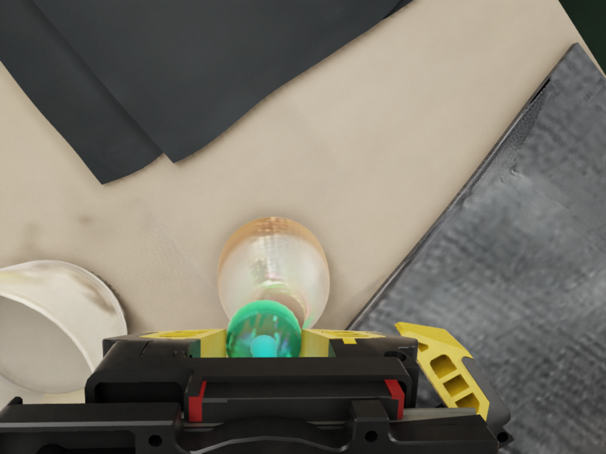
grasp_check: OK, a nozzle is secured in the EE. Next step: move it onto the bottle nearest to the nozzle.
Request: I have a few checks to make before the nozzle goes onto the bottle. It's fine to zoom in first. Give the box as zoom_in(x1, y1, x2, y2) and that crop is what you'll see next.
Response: zoom_in(190, 260, 360, 430)
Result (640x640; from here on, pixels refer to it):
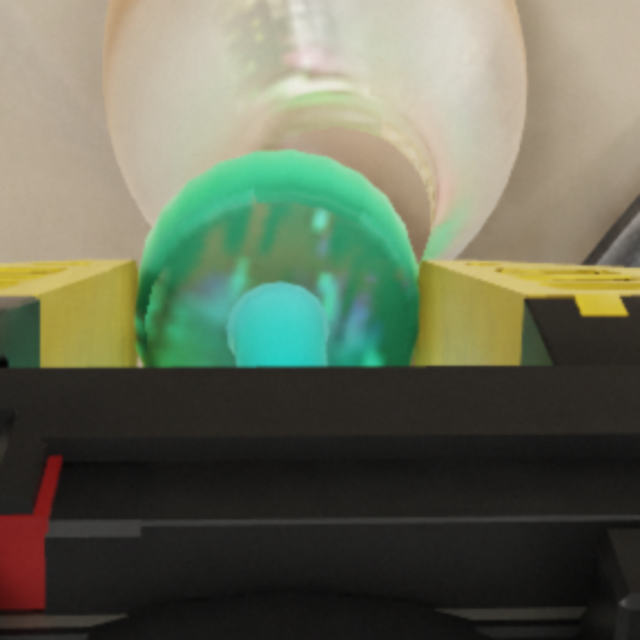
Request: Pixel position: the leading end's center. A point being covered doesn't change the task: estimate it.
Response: (278, 278)
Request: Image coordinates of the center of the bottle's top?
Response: (333, 221)
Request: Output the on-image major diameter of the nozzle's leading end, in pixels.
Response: 278
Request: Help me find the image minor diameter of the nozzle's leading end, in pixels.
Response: 257
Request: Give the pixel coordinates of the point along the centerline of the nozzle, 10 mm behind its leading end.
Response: (278, 317)
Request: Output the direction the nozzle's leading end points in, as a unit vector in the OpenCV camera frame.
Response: [-0.09, -0.19, 0.98]
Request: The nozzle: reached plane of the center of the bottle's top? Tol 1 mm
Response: No
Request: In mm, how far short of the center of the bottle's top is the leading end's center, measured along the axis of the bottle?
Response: 10.7 mm
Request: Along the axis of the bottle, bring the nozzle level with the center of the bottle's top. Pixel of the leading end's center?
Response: (276, 241)
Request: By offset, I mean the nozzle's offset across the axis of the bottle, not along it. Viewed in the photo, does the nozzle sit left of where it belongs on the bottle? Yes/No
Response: Yes
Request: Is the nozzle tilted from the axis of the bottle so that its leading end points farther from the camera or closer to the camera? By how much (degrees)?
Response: 0.2 deg farther
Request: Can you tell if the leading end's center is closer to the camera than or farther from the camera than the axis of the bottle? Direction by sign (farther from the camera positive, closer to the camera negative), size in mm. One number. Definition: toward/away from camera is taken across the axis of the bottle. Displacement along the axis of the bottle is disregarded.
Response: 1.7
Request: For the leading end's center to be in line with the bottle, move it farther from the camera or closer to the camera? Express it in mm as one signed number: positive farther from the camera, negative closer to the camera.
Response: -1.7
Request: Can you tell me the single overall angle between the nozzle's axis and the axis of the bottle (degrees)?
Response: 1.2
